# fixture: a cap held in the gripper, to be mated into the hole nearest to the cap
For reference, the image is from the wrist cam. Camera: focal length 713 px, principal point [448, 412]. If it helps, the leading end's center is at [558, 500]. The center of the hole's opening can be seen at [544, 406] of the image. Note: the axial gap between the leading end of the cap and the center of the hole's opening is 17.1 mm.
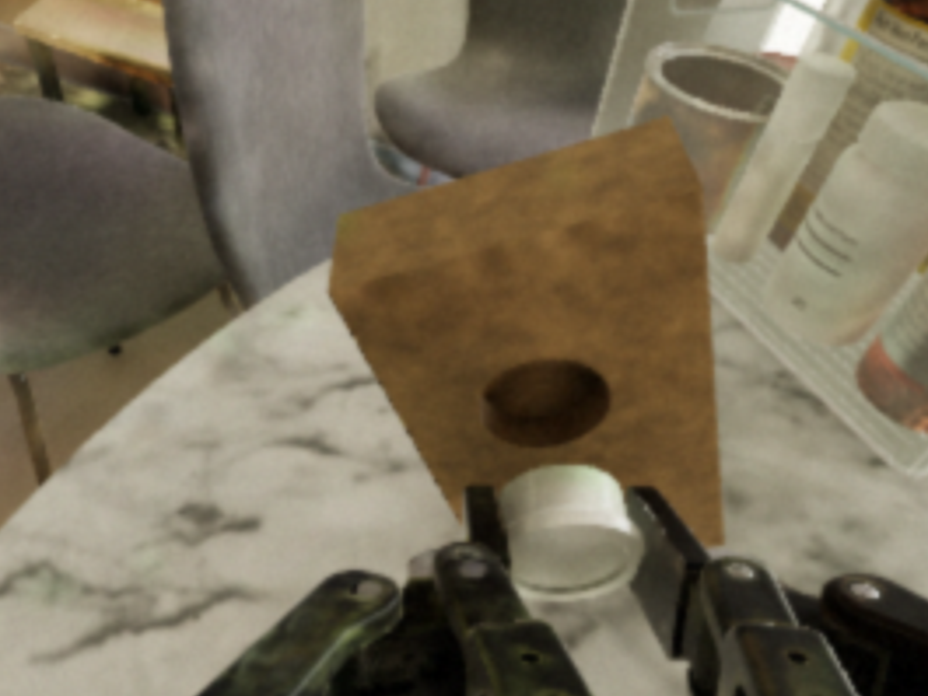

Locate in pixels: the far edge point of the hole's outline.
[550, 446]
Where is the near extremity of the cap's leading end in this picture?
[553, 464]
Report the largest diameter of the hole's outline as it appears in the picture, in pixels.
133
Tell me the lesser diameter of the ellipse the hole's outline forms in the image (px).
87
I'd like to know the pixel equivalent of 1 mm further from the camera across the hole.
2.8
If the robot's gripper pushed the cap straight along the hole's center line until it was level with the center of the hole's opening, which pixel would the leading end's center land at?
[550, 443]
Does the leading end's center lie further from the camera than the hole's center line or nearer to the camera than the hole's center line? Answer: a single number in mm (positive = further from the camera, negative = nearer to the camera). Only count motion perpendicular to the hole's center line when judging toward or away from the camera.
14.3
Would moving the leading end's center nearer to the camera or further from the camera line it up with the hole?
nearer
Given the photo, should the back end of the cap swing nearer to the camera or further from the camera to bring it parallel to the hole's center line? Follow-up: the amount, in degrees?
1 degree nearer
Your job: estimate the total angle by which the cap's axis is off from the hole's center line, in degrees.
1
